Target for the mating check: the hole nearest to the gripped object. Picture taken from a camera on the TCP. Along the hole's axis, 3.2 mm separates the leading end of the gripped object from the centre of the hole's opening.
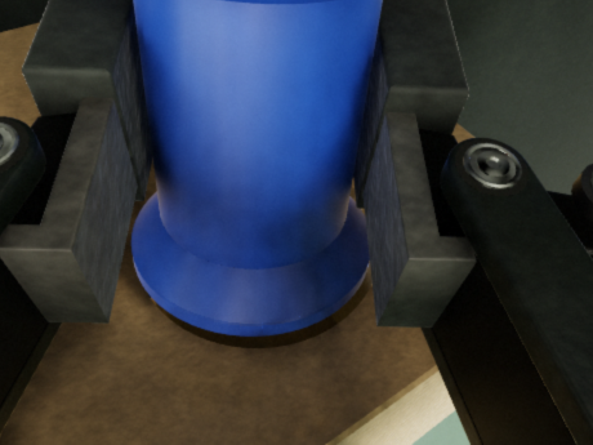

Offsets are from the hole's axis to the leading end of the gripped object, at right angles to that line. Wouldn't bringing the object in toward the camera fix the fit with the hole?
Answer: No

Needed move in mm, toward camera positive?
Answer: -3.4 mm

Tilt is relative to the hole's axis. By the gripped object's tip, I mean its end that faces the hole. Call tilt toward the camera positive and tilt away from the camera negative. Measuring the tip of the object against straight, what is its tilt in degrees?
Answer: +9°

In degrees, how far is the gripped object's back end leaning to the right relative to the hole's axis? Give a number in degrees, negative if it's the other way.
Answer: 1
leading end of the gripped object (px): (253, 240)
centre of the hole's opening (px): (259, 235)
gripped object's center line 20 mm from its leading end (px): (256, 114)
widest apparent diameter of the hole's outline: 244 px
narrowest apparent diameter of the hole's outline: 196 px
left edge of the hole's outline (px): (136, 236)
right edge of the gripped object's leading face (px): (367, 241)
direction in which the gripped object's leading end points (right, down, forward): [-0.07, 0.77, 0.63]
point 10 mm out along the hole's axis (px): (259, 189)
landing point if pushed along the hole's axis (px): (253, 254)
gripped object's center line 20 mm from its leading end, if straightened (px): (252, 131)
